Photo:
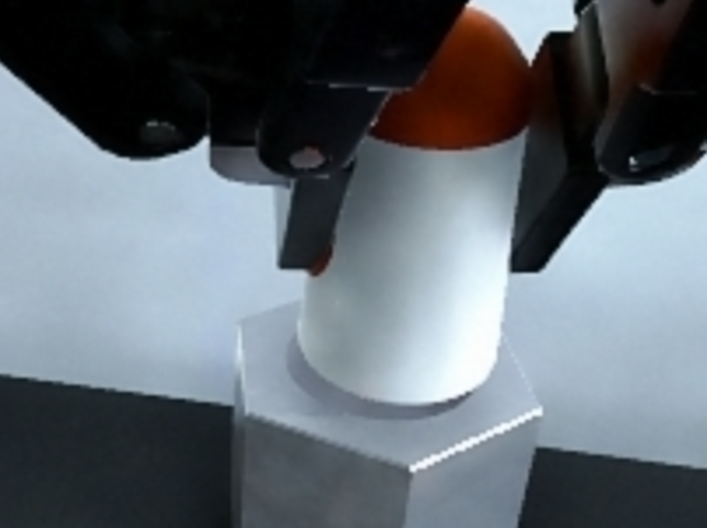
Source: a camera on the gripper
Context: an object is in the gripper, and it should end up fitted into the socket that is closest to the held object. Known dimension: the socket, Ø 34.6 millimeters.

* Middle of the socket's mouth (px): [380, 361]
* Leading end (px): [395, 342]
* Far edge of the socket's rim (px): [387, 311]
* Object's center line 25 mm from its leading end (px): [412, 218]
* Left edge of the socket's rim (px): [286, 348]
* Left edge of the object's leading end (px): [298, 329]
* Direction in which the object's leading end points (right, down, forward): [-0.01, 0.81, 0.59]
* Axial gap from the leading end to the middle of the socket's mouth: 8.3 mm
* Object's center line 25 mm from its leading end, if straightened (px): [411, 212]
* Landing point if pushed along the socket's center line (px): [390, 381]

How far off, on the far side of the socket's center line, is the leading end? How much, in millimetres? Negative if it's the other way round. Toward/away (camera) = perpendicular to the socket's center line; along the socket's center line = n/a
-5.9

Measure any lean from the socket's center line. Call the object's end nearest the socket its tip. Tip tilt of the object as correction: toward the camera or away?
As correction, the tip should be tilted 4.2° toward the camera.

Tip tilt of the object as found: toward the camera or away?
As found, the tip is tilted 4.2° away from the camera.
